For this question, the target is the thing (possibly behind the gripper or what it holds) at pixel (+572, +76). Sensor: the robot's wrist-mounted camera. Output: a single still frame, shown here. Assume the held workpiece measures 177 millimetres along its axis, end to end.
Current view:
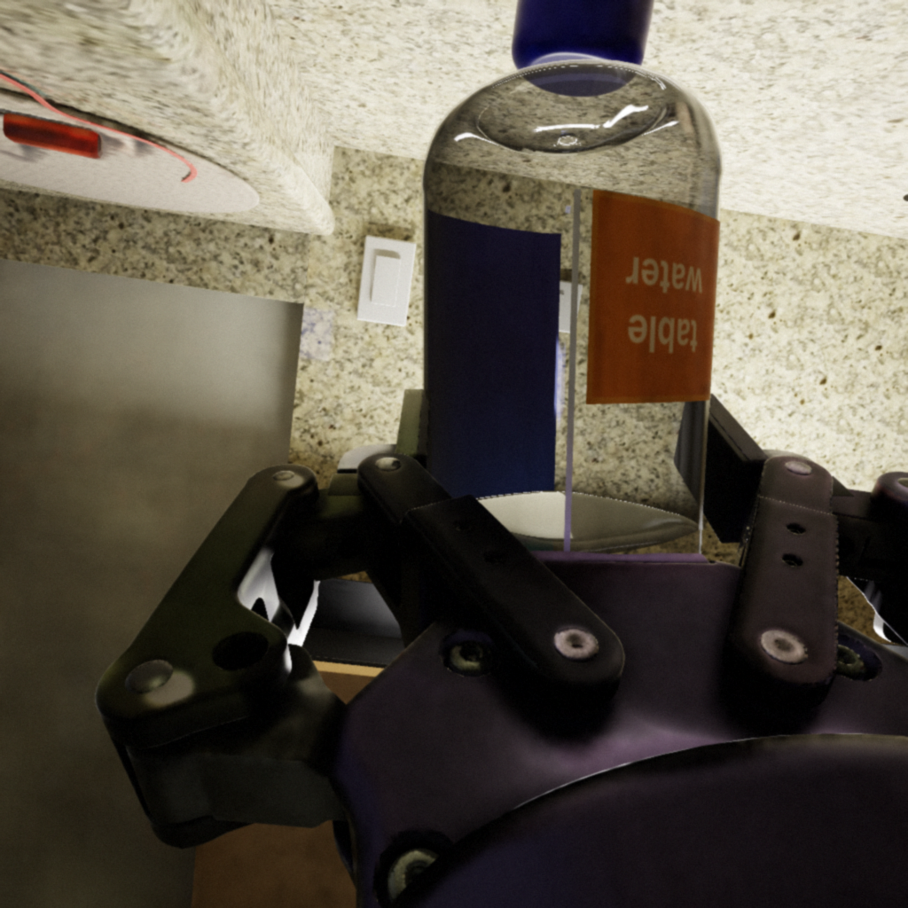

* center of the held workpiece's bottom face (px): x=568, y=113
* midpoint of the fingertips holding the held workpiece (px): x=549, y=415
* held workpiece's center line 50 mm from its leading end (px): x=562, y=328
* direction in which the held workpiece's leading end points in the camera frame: [0.01, -0.99, -0.13]
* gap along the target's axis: 8.0 mm
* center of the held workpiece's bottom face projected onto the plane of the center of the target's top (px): x=574, y=76

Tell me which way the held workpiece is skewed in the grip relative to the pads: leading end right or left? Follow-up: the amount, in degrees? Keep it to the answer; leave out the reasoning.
0°

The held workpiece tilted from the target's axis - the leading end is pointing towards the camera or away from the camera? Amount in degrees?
away, 1°

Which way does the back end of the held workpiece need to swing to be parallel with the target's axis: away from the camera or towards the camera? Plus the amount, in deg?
away, 1°

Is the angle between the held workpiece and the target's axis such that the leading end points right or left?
left

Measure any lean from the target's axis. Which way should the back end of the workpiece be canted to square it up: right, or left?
It should be canted left.
